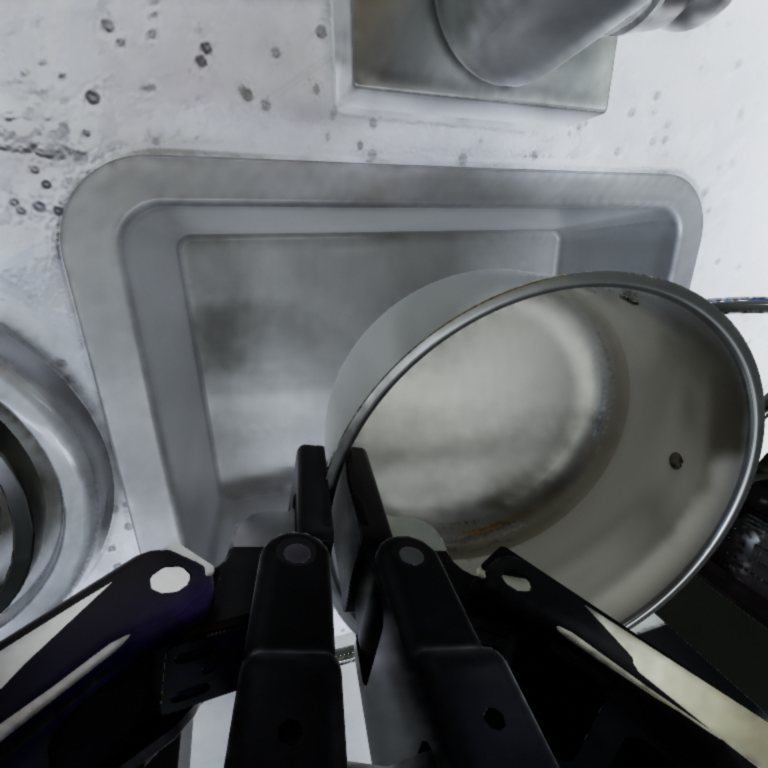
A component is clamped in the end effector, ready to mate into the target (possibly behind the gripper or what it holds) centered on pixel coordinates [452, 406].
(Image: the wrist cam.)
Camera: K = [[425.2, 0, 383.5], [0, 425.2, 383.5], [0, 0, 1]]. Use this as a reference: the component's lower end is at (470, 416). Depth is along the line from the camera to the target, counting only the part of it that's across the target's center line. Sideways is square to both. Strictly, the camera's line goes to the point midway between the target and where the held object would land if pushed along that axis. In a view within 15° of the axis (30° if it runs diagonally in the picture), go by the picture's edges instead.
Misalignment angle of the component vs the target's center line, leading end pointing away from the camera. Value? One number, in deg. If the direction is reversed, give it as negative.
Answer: 4.9
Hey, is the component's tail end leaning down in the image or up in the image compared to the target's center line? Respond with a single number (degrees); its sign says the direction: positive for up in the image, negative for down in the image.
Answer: -6.7
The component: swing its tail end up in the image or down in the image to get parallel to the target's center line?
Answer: up
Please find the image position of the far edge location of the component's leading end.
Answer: (546, 477)
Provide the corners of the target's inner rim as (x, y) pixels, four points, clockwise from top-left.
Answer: (109, 203), (687, 207), (622, 506), (198, 620)
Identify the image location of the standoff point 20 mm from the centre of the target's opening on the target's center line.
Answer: (476, 425)
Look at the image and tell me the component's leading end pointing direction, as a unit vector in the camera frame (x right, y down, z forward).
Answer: [-0.19, -0.37, 0.91]
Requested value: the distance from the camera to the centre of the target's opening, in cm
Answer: 18.5 cm
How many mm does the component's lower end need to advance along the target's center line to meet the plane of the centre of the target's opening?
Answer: 12 mm
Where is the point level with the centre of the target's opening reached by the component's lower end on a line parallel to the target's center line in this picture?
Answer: (455, 405)
